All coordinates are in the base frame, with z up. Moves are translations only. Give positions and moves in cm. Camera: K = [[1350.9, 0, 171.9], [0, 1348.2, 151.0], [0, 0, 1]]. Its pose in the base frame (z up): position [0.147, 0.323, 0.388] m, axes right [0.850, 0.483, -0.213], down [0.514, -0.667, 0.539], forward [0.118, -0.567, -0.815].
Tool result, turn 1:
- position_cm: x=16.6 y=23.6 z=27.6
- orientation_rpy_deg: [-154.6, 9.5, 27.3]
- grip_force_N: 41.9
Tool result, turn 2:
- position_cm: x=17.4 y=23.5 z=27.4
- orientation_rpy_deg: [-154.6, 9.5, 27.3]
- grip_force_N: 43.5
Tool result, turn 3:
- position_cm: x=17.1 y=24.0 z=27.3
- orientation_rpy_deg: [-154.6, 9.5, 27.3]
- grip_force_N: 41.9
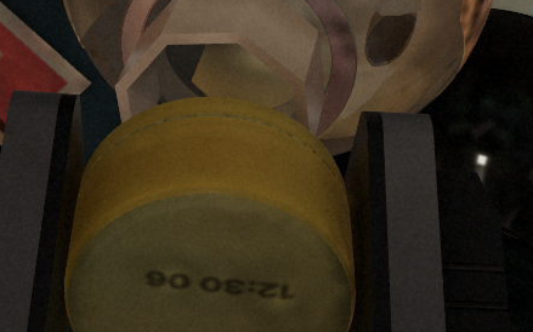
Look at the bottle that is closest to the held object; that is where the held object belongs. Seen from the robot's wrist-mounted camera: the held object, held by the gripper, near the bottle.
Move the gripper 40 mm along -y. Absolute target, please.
x=17.1 y=20.0 z=27.3
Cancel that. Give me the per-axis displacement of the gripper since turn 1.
x=0.5 y=0.4 z=-0.3
